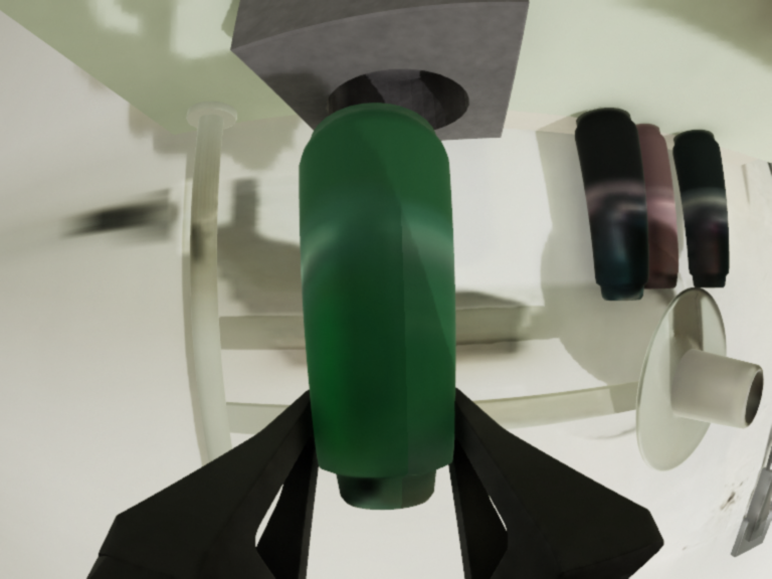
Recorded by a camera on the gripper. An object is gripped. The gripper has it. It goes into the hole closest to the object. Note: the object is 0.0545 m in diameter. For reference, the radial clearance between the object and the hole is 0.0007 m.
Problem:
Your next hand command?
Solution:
Tilt the object's tail end 18 degrees away from the viewer, pivoting on its leading end. Move the object 10 mm to the right. Then push it straight in.
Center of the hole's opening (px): (397, 107)
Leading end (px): (373, 149)
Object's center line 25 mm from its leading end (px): (375, 203)
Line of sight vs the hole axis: 62 degrees
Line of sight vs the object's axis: 50 degrees
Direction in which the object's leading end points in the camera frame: [-0.04, -0.95, 0.32]
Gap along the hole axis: 18 mm
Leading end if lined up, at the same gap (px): (400, 148)
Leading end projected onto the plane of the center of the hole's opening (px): (372, 108)
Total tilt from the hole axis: 18 degrees
